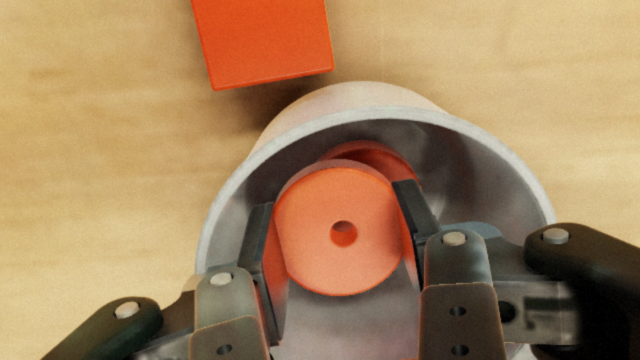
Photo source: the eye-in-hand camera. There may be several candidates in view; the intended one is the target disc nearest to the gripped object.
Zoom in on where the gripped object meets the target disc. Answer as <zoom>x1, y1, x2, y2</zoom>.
<zoom>150, 20, 470, 340</zoom>
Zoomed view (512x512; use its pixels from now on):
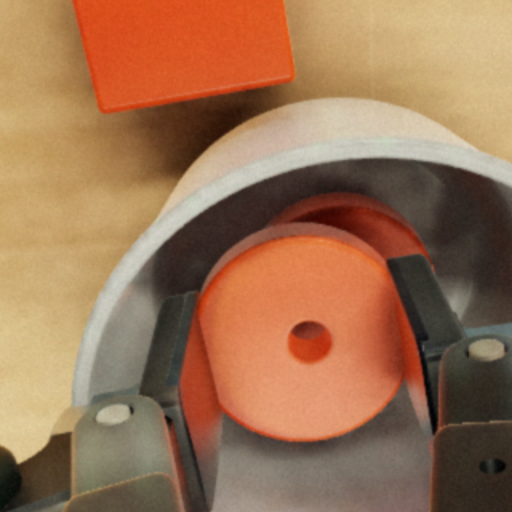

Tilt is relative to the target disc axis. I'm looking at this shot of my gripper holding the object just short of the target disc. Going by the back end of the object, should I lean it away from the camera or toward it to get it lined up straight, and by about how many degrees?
Away from the camera, 5°

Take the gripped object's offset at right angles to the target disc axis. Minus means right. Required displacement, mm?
-8.1 mm

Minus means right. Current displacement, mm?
8.1 mm

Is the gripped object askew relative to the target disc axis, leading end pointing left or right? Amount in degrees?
0 degrees

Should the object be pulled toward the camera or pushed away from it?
pushed

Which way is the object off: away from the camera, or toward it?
toward
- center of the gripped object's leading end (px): (300, 322)
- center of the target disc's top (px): (341, 298)
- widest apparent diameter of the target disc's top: 194 px
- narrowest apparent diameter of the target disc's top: 173 px
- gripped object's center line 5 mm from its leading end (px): (301, 332)
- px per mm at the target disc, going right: 5.2
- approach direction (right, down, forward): [-0.02, -0.37, 0.93]
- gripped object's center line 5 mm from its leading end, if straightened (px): (302, 334)
